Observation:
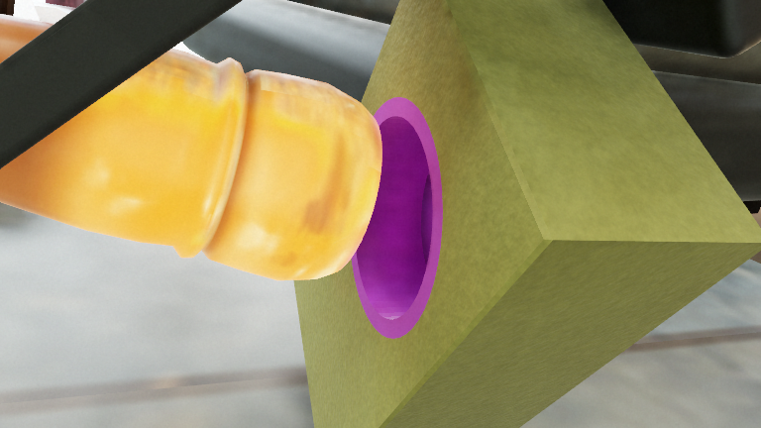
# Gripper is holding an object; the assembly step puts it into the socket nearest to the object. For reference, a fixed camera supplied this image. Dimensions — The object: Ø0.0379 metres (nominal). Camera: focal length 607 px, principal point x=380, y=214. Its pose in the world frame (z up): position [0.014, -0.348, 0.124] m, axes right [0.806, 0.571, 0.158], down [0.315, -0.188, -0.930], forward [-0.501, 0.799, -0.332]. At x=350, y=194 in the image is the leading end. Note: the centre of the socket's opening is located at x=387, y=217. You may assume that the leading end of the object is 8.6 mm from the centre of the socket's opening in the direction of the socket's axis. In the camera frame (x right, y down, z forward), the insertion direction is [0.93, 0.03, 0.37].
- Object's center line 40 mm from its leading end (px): x=135, y=140
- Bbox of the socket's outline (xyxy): [354, 116, 432, 318]
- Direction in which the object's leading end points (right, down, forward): [0.89, 0.21, 0.41]
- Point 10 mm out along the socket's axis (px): x=340, y=216
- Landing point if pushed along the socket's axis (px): x=390, y=195
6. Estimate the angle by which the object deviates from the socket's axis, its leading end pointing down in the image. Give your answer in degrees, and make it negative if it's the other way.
+11
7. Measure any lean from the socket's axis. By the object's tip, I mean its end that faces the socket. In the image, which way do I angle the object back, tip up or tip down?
Tip up
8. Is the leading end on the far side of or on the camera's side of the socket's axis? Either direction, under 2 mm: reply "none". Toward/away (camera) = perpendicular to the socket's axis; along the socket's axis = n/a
none
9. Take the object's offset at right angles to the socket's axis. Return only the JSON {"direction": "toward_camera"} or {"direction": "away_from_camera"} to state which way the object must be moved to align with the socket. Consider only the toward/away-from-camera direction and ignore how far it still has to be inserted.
{"direction": "away_from_camera"}
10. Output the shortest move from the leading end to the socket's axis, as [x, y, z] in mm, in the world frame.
[0.2, -0.1, -4.6]
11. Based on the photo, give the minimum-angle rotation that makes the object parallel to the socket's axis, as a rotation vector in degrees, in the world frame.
[9, -6, 1]
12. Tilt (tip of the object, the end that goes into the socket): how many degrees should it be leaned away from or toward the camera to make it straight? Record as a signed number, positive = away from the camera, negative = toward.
-3°
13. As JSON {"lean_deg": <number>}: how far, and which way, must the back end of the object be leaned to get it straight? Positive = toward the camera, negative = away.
{"lean_deg": -3}
